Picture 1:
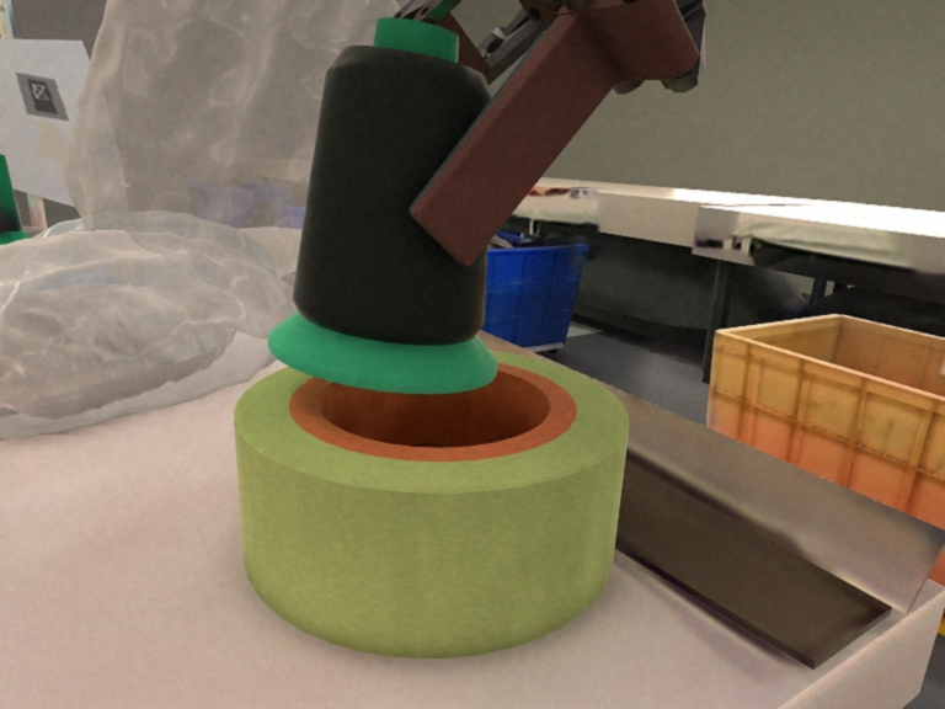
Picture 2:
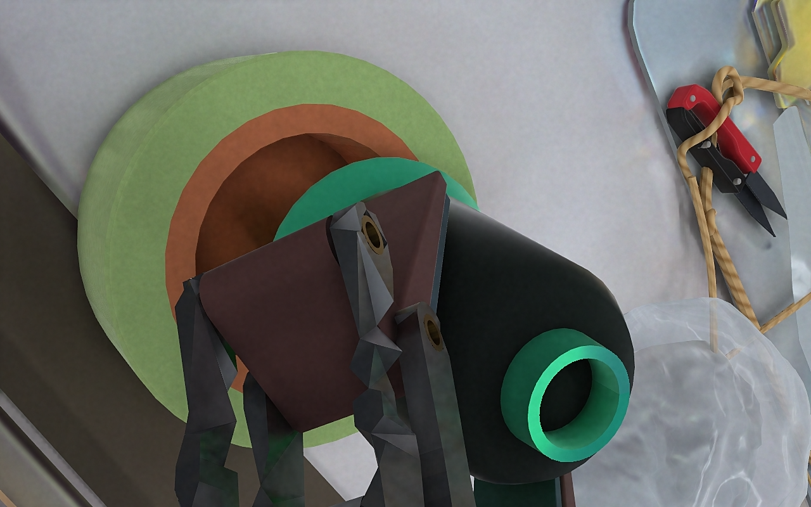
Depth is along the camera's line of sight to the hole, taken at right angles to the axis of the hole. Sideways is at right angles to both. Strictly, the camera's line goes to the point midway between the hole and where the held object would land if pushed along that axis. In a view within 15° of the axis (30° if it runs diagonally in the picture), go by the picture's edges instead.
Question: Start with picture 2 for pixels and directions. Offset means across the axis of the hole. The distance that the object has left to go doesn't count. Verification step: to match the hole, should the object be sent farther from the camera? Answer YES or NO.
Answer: NO

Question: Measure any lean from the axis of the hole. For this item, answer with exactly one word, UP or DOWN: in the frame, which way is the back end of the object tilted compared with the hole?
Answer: DOWN

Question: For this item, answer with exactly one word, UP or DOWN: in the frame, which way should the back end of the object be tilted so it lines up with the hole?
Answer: UP

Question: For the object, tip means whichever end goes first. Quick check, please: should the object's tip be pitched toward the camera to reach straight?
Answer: Yes

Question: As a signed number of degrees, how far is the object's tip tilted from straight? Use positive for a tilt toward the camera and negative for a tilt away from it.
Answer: -6°

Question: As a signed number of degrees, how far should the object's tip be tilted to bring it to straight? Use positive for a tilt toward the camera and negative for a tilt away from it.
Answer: +6°
